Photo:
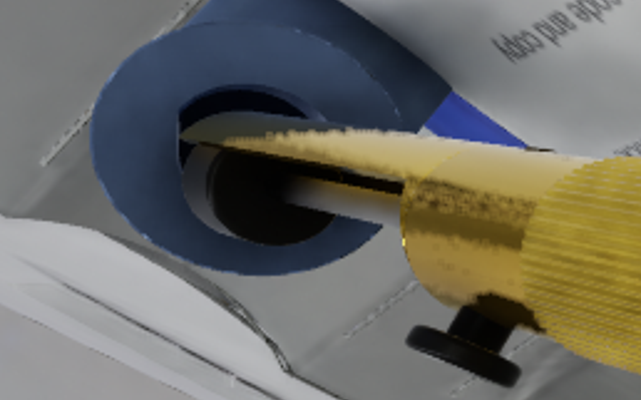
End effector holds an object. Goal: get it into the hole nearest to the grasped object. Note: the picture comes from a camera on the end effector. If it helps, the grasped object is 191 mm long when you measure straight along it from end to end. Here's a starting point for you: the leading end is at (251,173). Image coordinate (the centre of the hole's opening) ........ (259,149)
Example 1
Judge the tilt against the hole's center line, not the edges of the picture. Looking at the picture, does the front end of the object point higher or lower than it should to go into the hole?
higher

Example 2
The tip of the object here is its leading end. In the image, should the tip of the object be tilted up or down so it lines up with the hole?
down

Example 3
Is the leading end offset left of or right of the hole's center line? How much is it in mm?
1 mm left

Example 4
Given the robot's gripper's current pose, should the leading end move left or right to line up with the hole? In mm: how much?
1 mm right

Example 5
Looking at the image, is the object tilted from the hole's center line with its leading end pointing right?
no

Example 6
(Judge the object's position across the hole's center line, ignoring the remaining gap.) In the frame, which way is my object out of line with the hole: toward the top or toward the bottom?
bottom

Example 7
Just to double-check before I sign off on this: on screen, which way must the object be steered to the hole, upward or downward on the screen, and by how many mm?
Upward, 3 mm
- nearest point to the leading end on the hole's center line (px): (260,150)
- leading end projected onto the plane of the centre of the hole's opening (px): (250,172)
